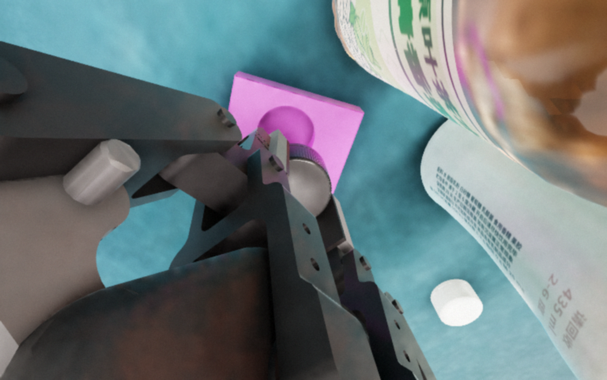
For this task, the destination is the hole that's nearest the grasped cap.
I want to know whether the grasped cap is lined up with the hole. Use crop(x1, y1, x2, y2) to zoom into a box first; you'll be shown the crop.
crop(180, 50, 370, 240)
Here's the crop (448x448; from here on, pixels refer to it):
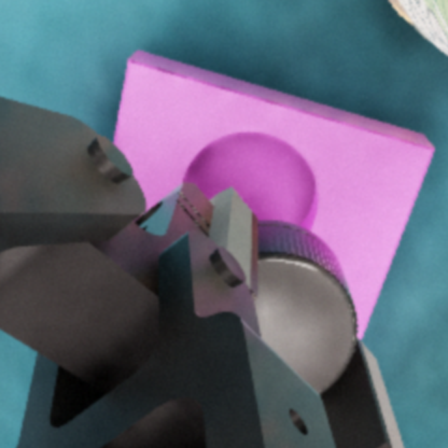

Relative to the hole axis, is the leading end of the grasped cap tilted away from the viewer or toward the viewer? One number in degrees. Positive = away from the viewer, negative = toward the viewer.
+2.1

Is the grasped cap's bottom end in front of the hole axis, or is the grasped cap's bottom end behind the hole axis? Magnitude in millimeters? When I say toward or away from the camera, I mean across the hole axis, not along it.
6.3 mm behind

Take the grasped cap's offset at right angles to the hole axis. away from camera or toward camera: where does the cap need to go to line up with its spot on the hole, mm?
toward camera, 6.3 mm

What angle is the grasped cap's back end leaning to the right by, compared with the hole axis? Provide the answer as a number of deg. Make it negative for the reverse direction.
+1.6
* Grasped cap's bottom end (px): [267, 295]
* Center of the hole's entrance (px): [249, 200]
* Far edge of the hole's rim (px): [250, 264]
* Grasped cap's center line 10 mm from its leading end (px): [269, 318]
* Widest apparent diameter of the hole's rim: 138 px
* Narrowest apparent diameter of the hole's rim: 131 px
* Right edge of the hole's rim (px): [318, 201]
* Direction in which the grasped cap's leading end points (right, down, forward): [-0.07, -0.45, 0.89]
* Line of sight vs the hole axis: 18.7 deg
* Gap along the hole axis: 36.2 mm
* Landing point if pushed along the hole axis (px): [265, 227]
